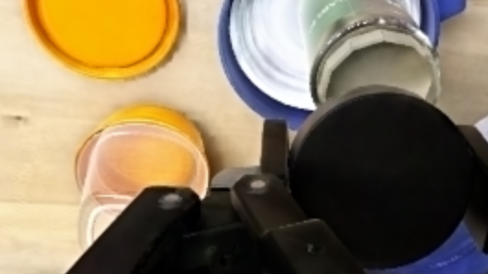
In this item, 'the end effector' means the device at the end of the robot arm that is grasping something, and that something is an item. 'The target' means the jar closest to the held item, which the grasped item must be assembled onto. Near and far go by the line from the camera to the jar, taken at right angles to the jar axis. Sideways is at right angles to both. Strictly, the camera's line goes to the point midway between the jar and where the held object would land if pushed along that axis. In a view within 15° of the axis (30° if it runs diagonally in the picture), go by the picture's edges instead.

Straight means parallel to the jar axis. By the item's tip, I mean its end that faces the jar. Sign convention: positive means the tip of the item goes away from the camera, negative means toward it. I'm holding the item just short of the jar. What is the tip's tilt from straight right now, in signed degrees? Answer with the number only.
19

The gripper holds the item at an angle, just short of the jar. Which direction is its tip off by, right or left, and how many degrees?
Left, 6 degrees

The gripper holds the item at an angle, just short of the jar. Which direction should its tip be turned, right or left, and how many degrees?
Right, 6 degrees

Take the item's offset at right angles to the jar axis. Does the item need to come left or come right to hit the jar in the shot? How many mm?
Right, 10.6 mm

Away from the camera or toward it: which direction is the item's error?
Toward the camera.
